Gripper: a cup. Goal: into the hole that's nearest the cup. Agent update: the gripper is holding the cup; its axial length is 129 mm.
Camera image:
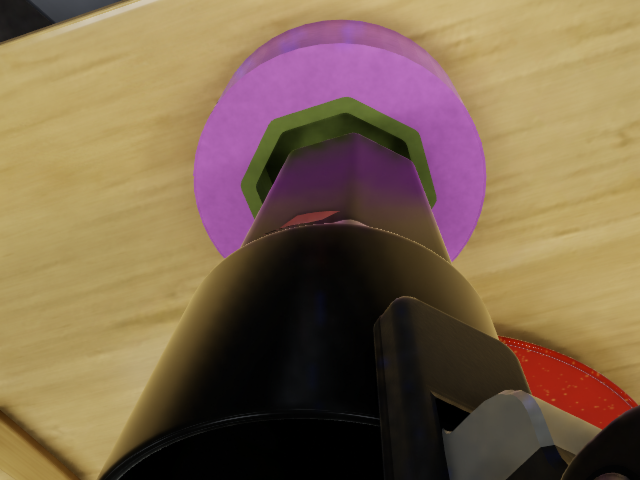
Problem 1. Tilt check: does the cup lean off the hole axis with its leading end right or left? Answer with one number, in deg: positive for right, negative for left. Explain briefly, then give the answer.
Leading end at (346, 209)
50 mm back along its center line: (340, 295)
If it were straight, that would be at (347, 296)
The difference has a component of 6.7 px left
At about 3.84 px/mm, that's 6.7 / 3.84 = 1.7 mm
Its back end leans asin(1.7 / 50) = 2° that way, so its leading end points right
Answer: +2
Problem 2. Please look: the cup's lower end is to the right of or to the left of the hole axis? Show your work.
Leading end at (346, 209), hole at (338, 192)
Gap along the axis ≈ 15.7 mm
Pushed straight in, it lands at (346, 188)
Its miss has a component of 7.7 px right
Scale that way ≈ 2.84 px/mm
Offset = 7.7 / 2.84 = 2.7 mm
Answer: Right
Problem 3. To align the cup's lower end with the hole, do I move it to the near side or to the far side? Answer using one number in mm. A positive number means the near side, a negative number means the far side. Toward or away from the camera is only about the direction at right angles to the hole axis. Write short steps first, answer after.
Leading end at (346, 209), hole at (338, 192)
Gap along the axis ≈ 15.7 mm
Pushed straight in, it lands at (346, 188)
Its miss has a component of 4.2 px to the near side
Scale that way ≈ 2.57 px/mm
Offset = 4.2 / 2.57 = 1.6 mm
Answer: -1.6
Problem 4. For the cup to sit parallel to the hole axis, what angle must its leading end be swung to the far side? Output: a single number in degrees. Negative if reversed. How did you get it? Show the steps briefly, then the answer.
If it were straight, the cup would be seen about 27° from end-on
It's seen about 27° from end-on
Its back end leans 27 - 27 = 0°
Answer: 0
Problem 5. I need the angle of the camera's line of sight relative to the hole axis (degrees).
26°
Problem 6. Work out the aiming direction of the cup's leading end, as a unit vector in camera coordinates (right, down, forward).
[0.07, -0.49, 0.87]
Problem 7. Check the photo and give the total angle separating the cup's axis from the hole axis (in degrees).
2°
